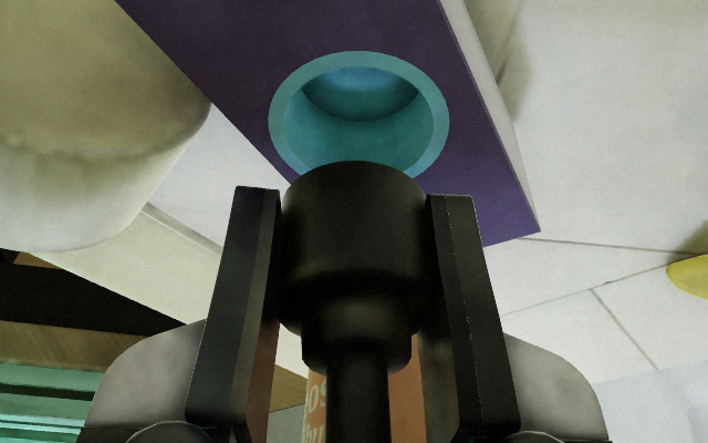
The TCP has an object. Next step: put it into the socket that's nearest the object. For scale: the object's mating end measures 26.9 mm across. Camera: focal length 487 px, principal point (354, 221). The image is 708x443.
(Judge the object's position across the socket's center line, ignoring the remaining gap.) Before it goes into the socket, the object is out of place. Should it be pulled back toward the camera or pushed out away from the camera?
Pulled back

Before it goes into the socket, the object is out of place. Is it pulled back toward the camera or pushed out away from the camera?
Pushed out

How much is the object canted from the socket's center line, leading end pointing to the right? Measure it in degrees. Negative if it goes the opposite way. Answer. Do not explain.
-1
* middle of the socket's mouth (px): (358, 131)
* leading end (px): (354, 211)
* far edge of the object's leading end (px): (352, 253)
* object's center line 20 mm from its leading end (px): (353, 307)
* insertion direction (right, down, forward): [0.03, -0.78, 0.63]
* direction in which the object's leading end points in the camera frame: [0.01, -0.77, 0.63]
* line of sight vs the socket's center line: 41 degrees
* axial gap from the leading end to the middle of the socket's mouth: 17.3 mm
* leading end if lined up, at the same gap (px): (355, 195)
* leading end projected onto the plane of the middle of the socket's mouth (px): (357, 147)
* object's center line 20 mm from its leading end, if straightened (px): (350, 307)
